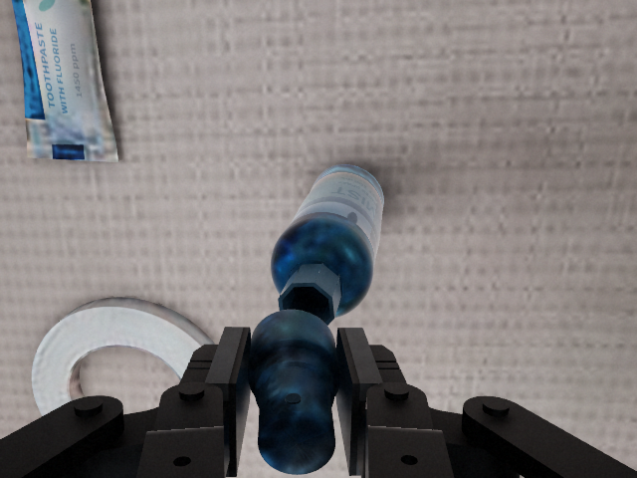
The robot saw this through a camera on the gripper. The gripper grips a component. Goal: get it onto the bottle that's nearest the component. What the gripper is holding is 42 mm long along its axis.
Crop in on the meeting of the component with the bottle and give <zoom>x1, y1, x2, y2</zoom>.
<zoom>120, 218, 380, 478</zoom>
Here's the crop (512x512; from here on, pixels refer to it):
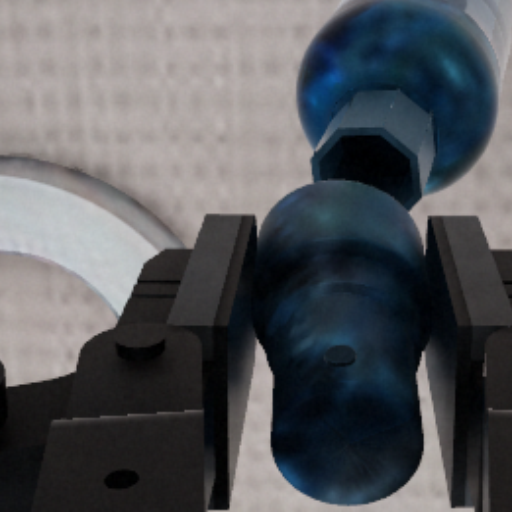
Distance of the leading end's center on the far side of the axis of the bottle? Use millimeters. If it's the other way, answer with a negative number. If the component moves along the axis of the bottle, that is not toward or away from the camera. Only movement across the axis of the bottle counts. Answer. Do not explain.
2.3
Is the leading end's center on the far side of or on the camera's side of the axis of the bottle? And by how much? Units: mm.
far side, 2.3 mm
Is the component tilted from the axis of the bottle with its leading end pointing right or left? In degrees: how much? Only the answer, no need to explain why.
left, 11°
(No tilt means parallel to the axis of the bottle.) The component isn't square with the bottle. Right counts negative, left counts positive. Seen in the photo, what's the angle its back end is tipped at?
-11°
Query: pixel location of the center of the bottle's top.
(365, 179)
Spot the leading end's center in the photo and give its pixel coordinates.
(340, 250)
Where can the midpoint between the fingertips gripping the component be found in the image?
(342, 300)
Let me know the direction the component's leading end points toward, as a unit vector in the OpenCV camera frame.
[-0.03, -0.35, 0.94]
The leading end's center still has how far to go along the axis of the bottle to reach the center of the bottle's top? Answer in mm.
19.1 mm
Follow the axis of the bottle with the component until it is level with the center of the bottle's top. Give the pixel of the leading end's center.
(363, 192)
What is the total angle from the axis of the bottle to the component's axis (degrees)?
11°
